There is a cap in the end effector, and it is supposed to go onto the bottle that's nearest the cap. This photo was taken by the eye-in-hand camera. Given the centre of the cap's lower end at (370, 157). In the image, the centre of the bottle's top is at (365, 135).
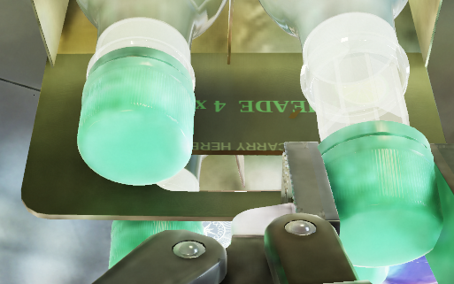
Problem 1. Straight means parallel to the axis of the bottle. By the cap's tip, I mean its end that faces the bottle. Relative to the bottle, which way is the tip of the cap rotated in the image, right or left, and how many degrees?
Right, 2 degrees
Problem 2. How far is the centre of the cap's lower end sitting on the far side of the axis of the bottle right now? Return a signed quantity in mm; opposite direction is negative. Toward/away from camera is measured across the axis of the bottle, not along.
-0.4
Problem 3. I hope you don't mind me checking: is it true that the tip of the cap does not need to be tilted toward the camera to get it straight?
Yes
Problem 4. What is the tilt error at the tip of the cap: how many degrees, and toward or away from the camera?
5° toward the camera
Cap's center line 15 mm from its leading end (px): (378, 215)
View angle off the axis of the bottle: 47 degrees
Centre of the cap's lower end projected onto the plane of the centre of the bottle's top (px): (366, 134)
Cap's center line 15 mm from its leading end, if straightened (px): (380, 211)
